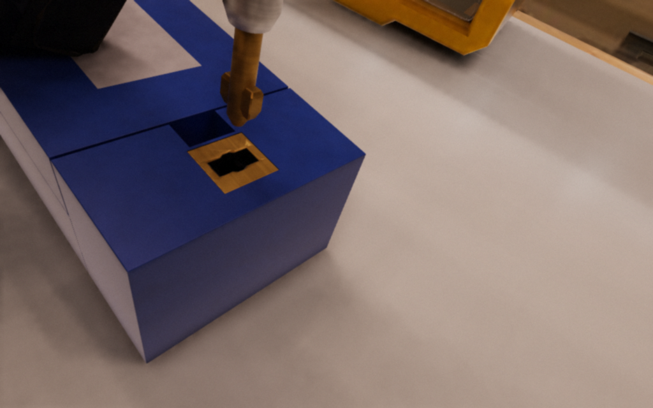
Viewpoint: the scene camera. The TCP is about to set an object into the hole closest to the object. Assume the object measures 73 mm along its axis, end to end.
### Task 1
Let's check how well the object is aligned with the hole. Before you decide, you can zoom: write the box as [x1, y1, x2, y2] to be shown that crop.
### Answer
[100, 0, 350, 250]
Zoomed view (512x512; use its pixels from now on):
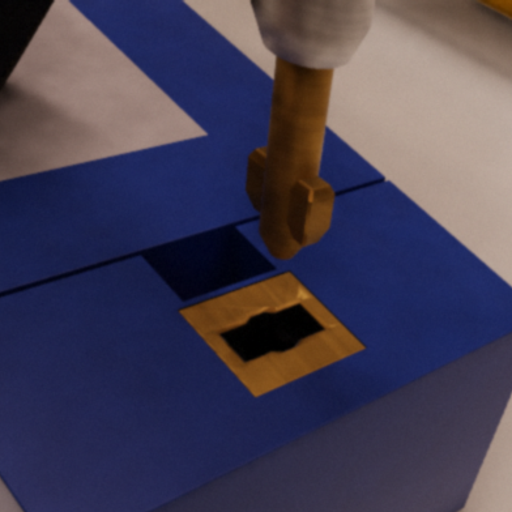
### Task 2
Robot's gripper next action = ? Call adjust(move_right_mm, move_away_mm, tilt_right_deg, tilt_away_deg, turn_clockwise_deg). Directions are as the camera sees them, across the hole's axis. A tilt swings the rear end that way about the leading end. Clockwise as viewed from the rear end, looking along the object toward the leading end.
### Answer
adjust(0.0, 0.5, -1, -5, 0)
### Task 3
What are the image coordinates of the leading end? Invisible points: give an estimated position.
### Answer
[281, 254]
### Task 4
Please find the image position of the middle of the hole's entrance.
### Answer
[273, 329]
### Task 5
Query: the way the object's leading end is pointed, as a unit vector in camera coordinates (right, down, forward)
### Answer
[-0.25, 0.71, 0.66]
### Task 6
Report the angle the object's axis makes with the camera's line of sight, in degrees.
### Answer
56
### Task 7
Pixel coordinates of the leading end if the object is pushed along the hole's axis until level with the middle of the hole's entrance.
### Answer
[273, 331]
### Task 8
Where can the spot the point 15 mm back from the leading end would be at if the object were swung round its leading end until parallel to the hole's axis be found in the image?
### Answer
[293, 146]
